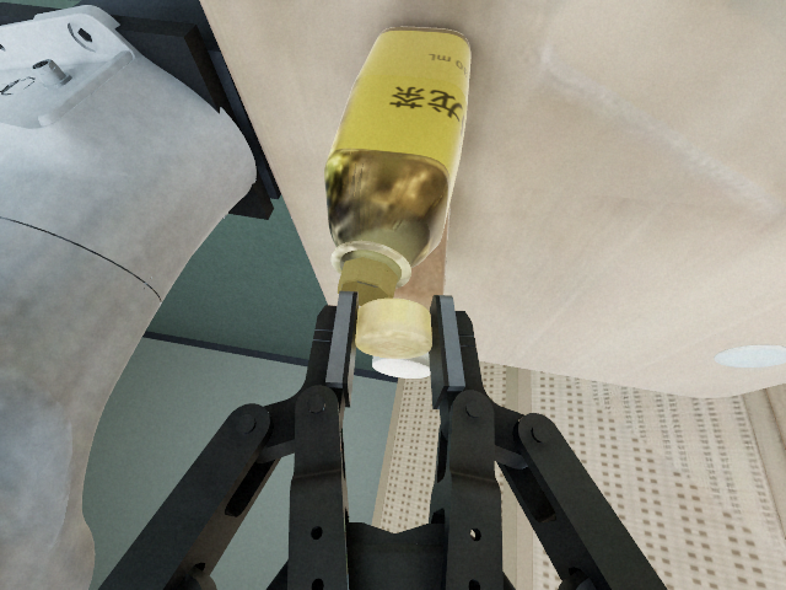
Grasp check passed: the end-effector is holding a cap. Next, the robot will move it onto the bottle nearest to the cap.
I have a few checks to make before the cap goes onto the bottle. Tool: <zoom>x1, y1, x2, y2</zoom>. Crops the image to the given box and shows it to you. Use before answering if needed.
<zoom>280, 190, 460, 370</zoom>
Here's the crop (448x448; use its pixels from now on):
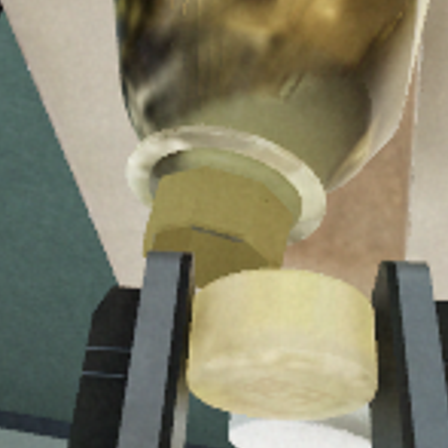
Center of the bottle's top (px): (210, 260)
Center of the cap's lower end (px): (281, 309)
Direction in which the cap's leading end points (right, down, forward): [0.04, -0.87, 0.49]
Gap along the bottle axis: 6.8 mm
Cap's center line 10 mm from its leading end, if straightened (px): (269, 366)
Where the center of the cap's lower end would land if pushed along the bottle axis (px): (289, 273)
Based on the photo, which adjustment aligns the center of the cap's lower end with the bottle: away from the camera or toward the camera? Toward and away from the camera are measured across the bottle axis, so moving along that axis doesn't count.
Away
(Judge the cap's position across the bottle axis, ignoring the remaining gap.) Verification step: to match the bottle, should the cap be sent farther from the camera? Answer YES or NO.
YES
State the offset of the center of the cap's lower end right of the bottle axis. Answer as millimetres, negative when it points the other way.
13.4
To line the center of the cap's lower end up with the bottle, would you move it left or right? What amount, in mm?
Left, 13.4 mm
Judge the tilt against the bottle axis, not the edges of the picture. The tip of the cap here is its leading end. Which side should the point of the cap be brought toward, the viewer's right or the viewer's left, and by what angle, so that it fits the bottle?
The viewer's right, 9°
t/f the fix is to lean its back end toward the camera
false
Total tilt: 9°
